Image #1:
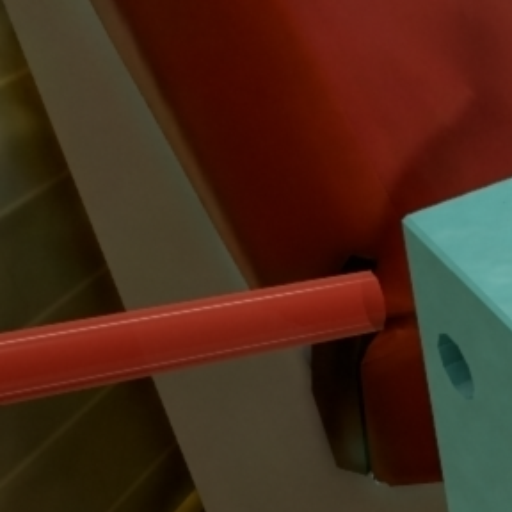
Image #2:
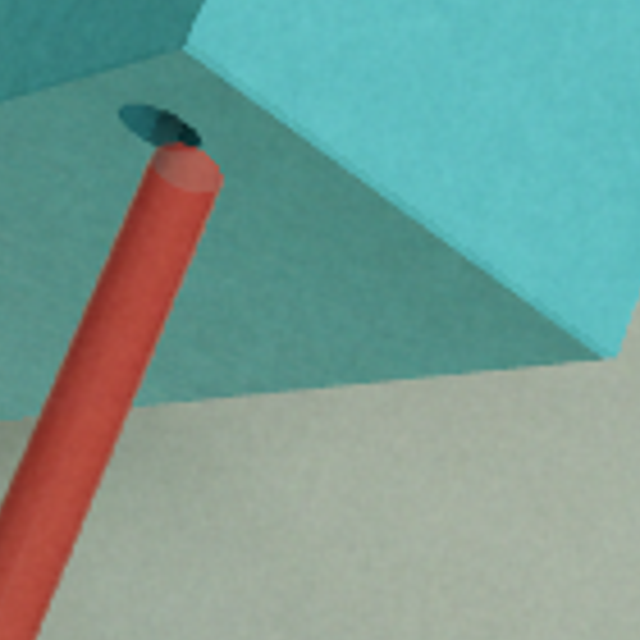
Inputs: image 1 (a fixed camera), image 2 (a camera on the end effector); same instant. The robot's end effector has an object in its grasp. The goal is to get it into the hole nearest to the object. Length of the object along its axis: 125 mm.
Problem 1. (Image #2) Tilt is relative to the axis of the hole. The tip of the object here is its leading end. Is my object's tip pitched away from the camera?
Yes.

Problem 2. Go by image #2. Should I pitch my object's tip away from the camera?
No.

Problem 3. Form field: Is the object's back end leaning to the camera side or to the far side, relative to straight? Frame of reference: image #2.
The back end leans 11° to the camera side.

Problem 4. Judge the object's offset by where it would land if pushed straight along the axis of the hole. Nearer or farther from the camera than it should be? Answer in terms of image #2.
nearer

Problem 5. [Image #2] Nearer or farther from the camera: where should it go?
farther

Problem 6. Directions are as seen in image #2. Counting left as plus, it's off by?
-3.0 mm
